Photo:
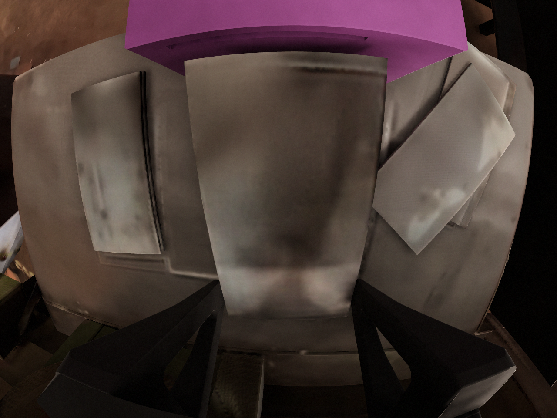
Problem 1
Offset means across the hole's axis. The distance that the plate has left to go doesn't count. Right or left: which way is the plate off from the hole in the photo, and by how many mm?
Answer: Right, 6 mm
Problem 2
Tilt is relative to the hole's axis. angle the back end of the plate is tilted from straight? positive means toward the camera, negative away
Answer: -13.3°
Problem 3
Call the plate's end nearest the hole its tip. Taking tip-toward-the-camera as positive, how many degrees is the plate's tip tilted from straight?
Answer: 13.3 degrees
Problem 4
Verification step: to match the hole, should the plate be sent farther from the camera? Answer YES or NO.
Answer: YES
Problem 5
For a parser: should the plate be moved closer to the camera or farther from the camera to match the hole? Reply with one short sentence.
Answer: It should be moved farther from the camera.
